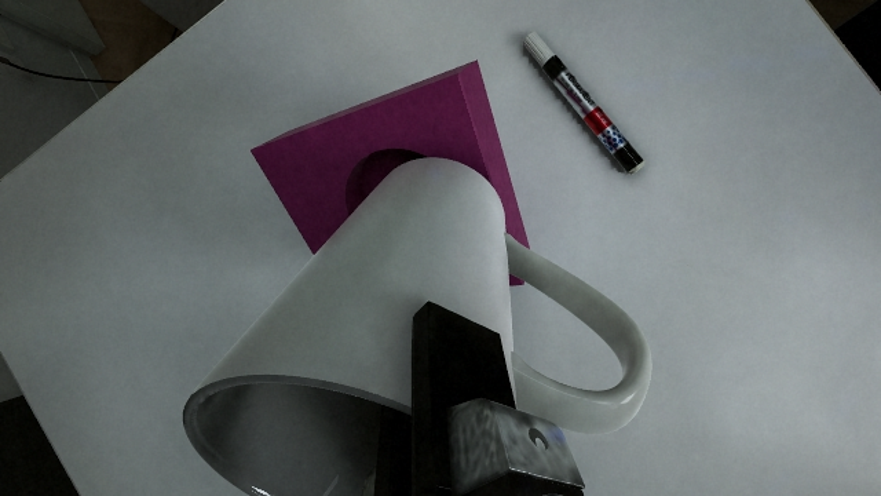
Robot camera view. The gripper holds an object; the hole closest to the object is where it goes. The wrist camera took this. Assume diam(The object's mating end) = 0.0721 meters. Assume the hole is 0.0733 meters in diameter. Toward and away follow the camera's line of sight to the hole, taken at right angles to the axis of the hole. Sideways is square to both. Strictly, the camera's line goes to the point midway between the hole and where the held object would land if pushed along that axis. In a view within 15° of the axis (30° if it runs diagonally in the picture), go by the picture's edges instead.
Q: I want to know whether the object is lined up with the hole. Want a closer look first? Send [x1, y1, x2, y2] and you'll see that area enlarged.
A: [90, 16, 570, 496]
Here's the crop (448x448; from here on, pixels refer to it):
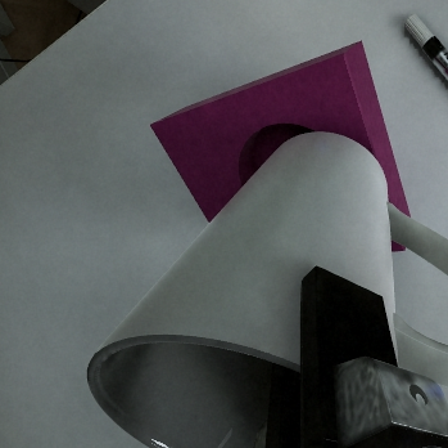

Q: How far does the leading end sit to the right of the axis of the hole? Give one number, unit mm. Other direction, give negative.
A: 16.9

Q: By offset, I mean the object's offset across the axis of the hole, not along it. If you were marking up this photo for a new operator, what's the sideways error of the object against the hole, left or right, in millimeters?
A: Right, 16.9 mm
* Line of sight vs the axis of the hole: 36 deg
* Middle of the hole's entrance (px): x=294, y=183
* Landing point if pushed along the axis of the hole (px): x=328, y=185

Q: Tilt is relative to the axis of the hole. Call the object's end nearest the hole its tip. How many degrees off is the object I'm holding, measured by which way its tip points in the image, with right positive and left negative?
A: -6°

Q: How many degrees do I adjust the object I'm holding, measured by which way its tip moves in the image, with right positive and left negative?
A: 6°
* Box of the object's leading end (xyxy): [265, 131, 387, 239]
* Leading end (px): x=324, y=190
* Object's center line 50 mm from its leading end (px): x=304, y=247

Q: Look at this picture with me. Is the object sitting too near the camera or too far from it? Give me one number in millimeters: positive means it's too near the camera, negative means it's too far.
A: +12.7 mm

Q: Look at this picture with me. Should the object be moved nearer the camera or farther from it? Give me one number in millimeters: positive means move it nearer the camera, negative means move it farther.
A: -12.7 mm
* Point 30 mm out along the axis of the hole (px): x=274, y=210
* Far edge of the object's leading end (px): x=297, y=229
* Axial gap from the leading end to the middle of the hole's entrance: 6.6 mm
